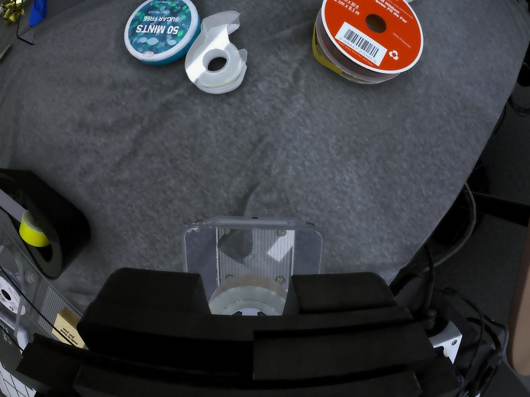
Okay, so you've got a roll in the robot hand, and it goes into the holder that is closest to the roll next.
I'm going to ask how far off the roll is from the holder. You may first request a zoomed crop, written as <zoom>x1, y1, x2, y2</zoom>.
<zoom>170, 140, 410, 380</zoom>
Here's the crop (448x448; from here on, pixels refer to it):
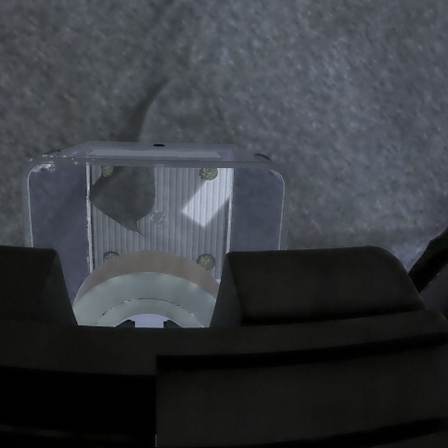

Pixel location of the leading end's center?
(151, 320)

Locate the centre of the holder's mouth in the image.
(154, 284)

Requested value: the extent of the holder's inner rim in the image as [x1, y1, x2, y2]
[25, 162, 286, 377]

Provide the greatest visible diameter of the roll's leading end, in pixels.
156

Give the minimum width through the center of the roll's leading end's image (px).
130

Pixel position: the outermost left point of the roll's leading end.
(73, 312)

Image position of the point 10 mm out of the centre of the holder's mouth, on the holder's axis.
(153, 297)

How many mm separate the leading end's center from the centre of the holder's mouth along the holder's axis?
24.7 mm

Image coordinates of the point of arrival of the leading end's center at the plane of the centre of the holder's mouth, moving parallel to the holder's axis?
(153, 285)

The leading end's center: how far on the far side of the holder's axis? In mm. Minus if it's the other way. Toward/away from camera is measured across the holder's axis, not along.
0.5

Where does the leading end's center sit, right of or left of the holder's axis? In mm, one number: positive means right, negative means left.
-0.2

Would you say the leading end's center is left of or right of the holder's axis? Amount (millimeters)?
0.2 mm left

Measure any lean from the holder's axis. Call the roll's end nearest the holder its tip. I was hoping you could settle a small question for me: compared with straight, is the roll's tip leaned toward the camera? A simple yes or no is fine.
No

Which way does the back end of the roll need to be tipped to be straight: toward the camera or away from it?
The back end needs to be tipped away from the camera.
